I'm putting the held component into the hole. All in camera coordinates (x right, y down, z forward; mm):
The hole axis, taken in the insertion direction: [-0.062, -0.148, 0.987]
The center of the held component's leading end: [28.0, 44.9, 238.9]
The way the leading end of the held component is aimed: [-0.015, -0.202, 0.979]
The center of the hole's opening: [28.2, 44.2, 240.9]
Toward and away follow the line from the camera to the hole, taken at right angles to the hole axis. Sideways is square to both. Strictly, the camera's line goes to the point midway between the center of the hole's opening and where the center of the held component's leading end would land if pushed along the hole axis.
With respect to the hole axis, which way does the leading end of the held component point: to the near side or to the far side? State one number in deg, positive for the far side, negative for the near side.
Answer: -2
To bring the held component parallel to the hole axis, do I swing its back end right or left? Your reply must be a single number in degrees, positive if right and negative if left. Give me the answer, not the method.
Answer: 4
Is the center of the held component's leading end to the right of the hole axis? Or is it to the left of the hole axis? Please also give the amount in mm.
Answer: 0 mm
